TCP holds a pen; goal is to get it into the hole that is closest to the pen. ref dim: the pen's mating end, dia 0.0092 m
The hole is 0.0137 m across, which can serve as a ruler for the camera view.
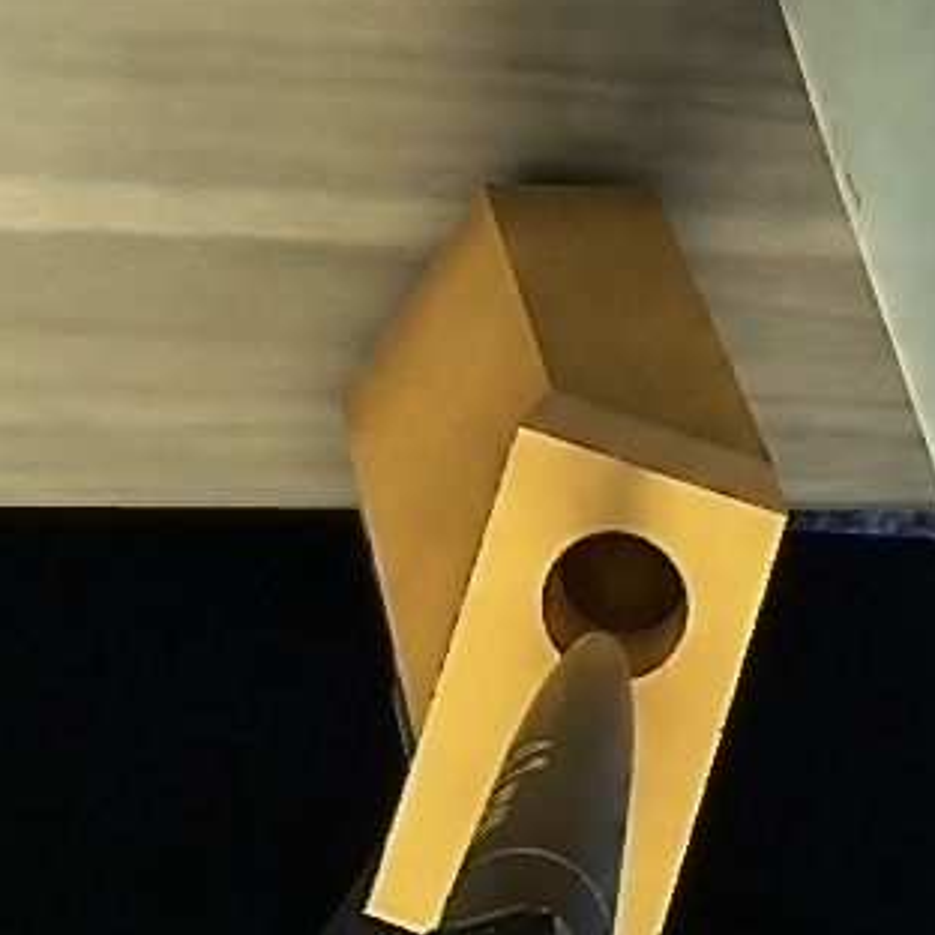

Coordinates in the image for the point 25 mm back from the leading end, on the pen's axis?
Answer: (578, 734)
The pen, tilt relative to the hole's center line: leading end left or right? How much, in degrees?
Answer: 1° right
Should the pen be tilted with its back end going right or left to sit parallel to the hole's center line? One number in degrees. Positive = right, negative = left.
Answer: 1
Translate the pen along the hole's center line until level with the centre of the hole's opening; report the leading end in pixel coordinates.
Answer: (598, 657)
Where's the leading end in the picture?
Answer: (597, 660)
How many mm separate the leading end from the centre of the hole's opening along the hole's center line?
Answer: Hard to tell when looking along the axis: about 0 to 6 mm. A look from the side would settle it.
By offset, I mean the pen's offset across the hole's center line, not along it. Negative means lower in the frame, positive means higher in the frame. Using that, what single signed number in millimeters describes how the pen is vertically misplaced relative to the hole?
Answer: -5 mm
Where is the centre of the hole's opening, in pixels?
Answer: (614, 606)
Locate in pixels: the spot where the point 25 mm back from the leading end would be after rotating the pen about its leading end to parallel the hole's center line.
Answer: (583, 716)
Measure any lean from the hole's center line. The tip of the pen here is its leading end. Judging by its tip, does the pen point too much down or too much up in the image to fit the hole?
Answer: up
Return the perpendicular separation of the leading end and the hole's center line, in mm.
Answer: 5
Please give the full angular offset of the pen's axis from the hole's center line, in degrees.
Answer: 3
